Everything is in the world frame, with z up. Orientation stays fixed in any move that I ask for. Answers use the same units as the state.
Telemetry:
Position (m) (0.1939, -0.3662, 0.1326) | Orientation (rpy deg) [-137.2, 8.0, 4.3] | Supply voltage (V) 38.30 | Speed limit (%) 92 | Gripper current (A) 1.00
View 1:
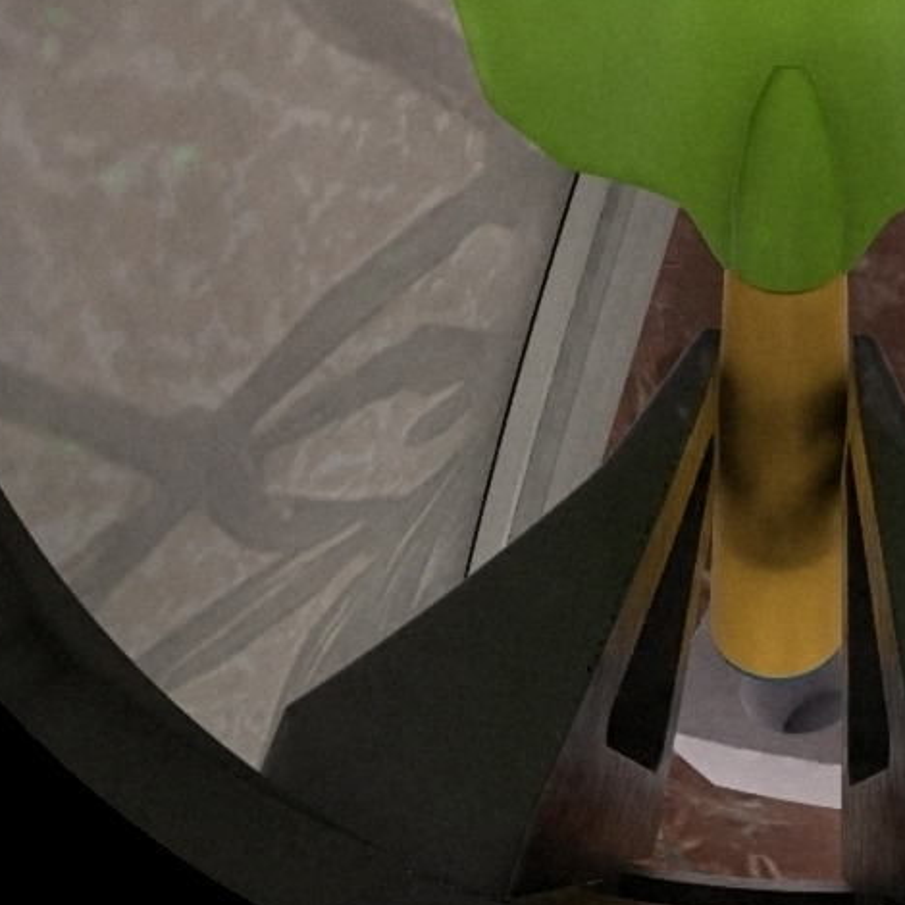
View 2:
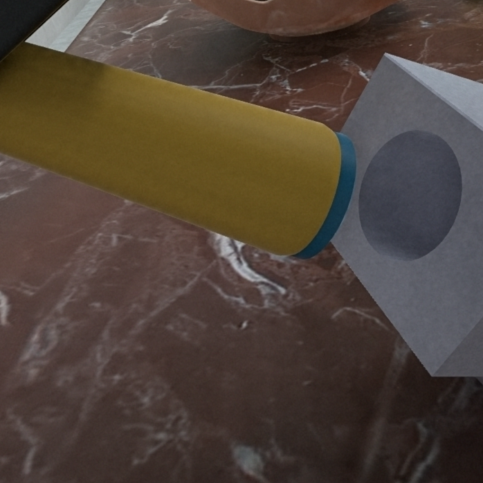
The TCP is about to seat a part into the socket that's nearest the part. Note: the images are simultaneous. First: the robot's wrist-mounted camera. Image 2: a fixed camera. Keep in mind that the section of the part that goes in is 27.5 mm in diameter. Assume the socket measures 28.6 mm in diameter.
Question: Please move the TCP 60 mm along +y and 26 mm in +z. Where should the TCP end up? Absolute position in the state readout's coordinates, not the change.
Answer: (0.1939, -0.3062, 0.1586)
